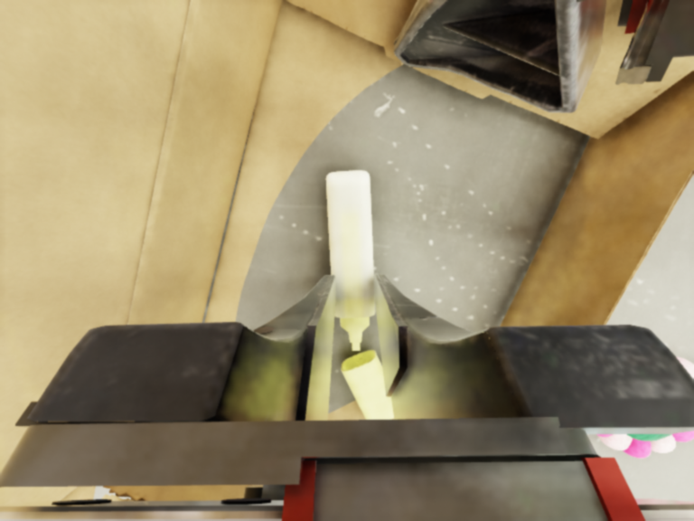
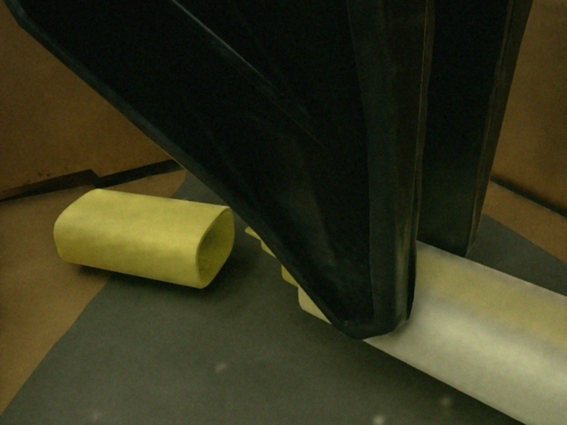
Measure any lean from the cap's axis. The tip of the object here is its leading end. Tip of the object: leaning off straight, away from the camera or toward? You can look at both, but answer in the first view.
Away

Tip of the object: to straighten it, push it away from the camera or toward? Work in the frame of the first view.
Toward

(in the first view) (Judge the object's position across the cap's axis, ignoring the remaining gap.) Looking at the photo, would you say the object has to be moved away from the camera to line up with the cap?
Yes

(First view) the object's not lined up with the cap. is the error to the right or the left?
to the right

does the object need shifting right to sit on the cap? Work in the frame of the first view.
no

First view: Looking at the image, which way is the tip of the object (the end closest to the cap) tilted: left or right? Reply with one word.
left

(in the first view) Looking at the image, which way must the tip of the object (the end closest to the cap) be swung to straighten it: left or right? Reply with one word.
right
